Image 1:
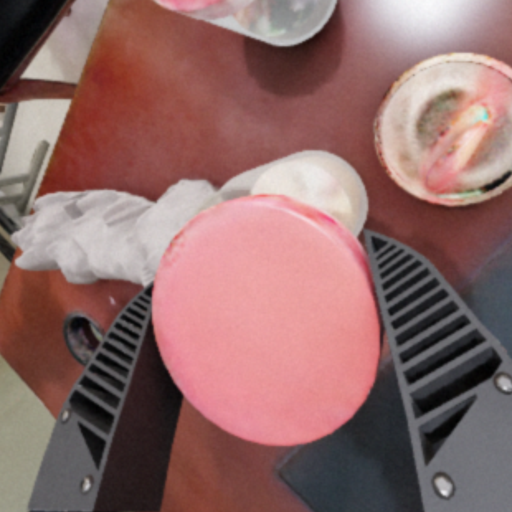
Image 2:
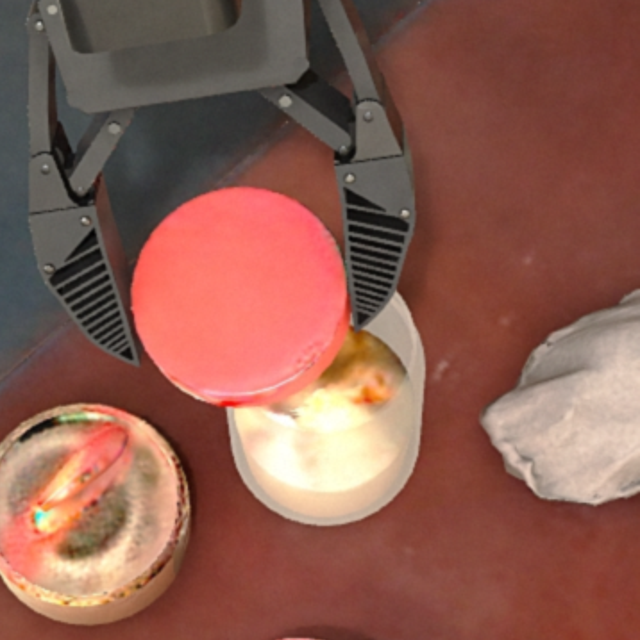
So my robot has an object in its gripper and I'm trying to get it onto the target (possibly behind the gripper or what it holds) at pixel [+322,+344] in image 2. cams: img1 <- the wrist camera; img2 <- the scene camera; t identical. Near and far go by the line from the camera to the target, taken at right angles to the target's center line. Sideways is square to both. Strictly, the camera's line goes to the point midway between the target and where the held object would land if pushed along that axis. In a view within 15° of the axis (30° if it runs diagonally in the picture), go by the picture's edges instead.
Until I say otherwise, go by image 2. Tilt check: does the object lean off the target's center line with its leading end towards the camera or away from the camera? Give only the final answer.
away

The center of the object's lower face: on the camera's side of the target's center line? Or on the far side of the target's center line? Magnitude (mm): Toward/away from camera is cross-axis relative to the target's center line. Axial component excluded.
5.3 mm to the far side

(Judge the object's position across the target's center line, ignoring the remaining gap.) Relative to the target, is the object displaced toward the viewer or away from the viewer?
Away from the viewer

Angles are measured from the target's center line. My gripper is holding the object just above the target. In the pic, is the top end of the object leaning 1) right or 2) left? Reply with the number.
2

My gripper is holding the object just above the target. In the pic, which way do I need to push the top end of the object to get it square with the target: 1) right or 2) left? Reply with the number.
1
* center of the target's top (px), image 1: (246, 258)
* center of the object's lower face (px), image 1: (271, 302)
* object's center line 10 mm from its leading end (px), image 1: (260, 315)
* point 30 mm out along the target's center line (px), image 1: (208, 290)
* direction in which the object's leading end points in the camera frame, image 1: [0.32, -0.02, 0.95]
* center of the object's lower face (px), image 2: (244, 302)
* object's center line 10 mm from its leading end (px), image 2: (240, 295)
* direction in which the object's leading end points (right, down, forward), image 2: [0.19, 0.19, 0.96]
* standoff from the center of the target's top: 31.6 mm
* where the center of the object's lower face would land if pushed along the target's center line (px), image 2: (247, 335)
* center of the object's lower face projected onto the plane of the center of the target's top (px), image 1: (302, 264)
